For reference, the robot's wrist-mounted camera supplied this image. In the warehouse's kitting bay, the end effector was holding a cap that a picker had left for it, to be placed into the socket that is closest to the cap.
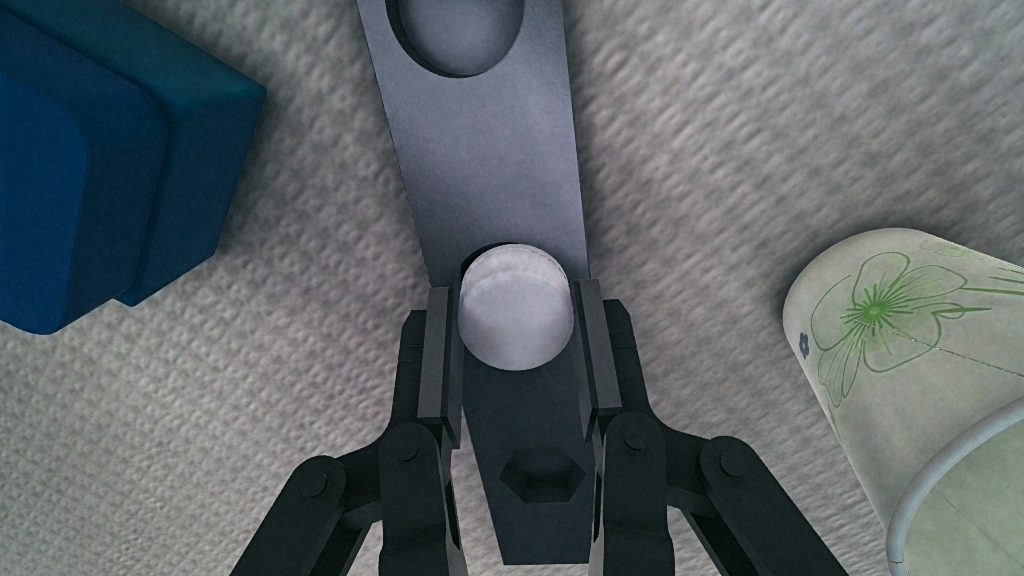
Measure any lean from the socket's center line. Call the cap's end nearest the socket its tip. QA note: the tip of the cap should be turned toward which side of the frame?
Right
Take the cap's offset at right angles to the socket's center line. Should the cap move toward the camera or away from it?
away
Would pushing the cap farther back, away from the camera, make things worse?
No
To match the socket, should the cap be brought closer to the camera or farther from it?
Farther
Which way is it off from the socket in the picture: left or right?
Right
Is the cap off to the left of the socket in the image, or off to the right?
It's off to the right.
